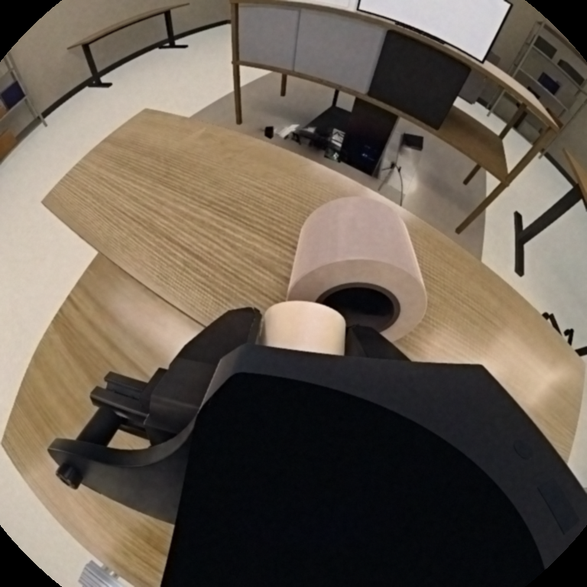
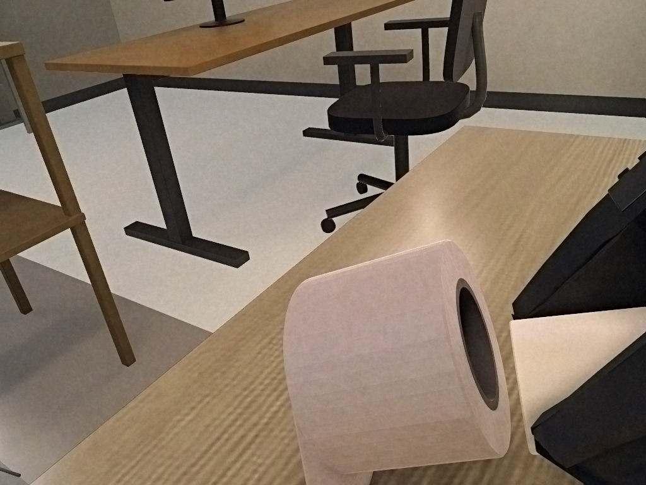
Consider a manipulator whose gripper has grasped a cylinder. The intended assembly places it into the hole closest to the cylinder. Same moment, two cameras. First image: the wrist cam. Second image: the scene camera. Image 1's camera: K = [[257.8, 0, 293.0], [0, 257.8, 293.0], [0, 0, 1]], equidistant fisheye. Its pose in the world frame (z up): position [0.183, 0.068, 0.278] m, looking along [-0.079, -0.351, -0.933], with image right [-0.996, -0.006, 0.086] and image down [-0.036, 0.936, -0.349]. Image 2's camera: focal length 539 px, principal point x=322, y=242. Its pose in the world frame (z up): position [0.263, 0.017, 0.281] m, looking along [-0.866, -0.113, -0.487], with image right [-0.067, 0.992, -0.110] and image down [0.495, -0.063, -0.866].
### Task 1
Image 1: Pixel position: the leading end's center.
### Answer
x=304, y=321

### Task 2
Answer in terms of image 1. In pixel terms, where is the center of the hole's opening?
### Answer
x=356, y=313

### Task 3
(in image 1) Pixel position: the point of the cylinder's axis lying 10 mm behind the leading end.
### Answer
x=301, y=347

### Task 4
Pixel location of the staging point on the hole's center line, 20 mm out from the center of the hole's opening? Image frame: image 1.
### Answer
x=356, y=358

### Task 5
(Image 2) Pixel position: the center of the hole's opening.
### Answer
x=478, y=342

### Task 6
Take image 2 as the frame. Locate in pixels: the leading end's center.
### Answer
x=519, y=385

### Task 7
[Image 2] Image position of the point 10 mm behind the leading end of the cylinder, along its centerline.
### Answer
x=567, y=382

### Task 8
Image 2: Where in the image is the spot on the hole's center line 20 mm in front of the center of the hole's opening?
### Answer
x=557, y=326

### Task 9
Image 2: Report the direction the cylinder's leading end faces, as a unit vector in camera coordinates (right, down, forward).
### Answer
[-0.93, 0.15, 0.32]

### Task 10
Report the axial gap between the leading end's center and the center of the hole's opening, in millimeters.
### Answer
10.0 mm

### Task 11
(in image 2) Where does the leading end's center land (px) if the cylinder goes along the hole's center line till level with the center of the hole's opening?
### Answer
x=475, y=392

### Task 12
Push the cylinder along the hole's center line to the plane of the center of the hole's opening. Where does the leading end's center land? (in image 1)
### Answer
x=307, y=299

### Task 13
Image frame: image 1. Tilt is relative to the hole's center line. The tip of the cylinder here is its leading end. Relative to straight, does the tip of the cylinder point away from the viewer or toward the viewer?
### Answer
toward

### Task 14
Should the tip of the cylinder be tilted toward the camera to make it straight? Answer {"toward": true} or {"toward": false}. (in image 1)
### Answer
{"toward": false}

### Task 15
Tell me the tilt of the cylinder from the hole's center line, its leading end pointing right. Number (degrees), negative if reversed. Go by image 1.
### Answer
+0.3

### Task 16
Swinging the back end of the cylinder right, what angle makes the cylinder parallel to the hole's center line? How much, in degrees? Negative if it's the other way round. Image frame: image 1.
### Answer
+0.3

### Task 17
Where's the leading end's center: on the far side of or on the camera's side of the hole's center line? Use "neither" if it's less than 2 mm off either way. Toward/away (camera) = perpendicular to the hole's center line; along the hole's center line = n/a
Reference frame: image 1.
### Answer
Camera's side

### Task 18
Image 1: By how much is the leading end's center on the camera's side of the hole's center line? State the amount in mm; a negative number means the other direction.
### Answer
+6.6

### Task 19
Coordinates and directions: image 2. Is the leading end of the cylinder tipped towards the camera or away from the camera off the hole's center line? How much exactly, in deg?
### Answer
Towards, 7.3°
